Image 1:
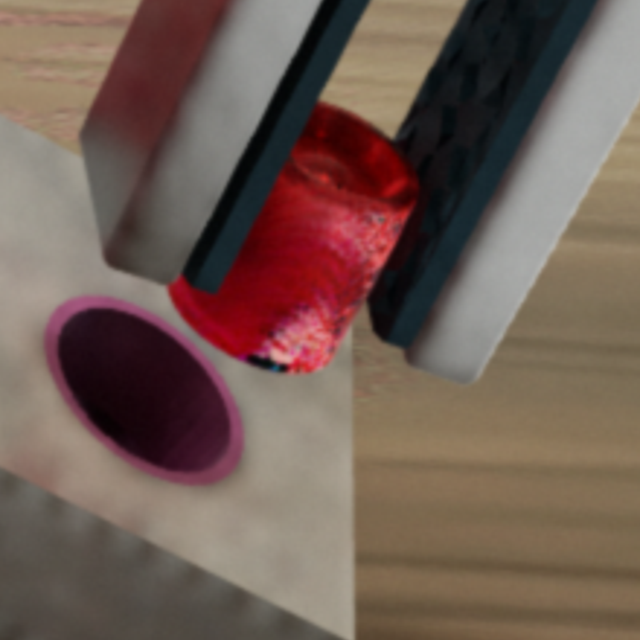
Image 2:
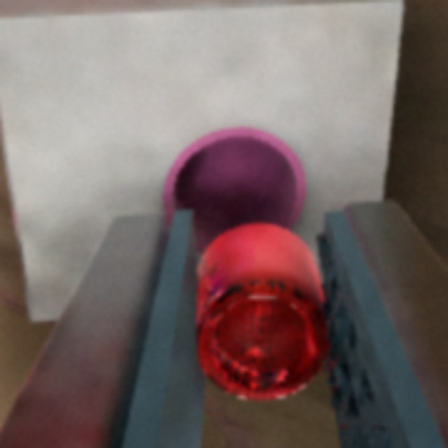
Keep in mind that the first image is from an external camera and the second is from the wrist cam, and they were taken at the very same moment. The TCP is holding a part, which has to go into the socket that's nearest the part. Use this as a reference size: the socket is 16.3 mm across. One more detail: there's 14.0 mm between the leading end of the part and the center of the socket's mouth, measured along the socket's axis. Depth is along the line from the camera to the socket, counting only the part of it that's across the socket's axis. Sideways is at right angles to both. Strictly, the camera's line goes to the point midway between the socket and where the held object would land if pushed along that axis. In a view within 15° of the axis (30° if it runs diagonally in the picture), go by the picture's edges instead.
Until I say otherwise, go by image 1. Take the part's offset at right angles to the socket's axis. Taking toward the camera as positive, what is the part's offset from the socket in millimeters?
4 mm
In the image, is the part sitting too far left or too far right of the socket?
Right
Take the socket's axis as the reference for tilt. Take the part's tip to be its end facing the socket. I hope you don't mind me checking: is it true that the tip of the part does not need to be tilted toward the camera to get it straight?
Yes
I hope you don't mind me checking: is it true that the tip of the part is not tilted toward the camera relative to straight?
No
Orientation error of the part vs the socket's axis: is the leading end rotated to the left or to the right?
Right
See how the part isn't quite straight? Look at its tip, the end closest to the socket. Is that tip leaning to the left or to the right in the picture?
Right
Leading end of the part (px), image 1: (248, 315)
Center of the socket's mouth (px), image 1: (144, 389)
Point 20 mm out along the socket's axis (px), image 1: (290, 230)
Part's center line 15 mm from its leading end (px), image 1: (333, 164)
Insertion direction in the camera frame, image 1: [-0.58, 0.63, 0.52]
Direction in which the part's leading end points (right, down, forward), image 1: [-0.44, 0.77, 0.46]
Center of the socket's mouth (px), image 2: (235, 196)
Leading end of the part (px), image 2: (257, 279)
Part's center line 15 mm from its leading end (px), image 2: (261, 339)
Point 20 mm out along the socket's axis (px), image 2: (265, 276)
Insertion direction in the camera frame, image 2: [-0.16, -0.54, 0.82]
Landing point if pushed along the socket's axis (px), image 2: (237, 223)
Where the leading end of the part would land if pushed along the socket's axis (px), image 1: (147, 426)
